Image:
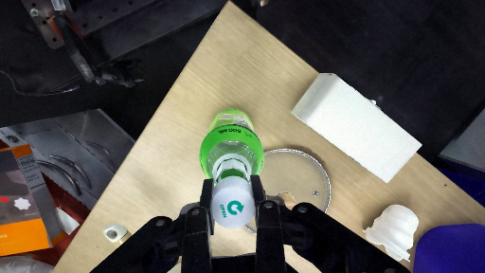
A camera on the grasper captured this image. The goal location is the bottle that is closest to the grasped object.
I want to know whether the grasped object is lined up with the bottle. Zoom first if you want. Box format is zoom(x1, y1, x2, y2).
zoom(180, 140, 280, 240)
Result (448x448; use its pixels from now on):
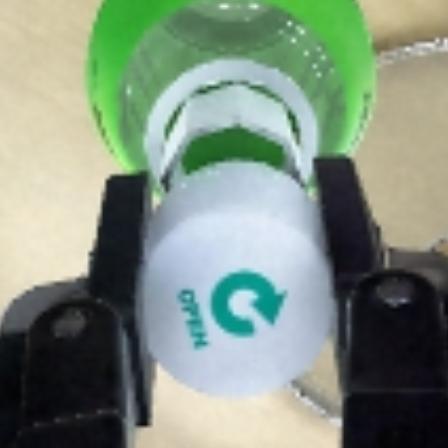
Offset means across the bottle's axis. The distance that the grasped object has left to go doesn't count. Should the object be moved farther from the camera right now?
No
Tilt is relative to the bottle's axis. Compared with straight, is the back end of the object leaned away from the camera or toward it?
Toward the camera
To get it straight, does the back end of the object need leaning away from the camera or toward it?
Away from the camera
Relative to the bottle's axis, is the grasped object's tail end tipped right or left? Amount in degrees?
0 degrees
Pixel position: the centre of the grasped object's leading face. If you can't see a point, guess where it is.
(236, 247)
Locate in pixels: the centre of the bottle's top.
(233, 185)
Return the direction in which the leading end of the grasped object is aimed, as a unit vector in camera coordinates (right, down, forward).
[-0.04, -0.15, 0.99]
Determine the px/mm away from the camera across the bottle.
5.5
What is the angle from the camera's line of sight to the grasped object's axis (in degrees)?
23
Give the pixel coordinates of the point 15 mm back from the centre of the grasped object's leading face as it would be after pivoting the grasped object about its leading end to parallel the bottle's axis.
(237, 295)
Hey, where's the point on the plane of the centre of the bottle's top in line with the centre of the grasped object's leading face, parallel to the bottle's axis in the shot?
(236, 222)
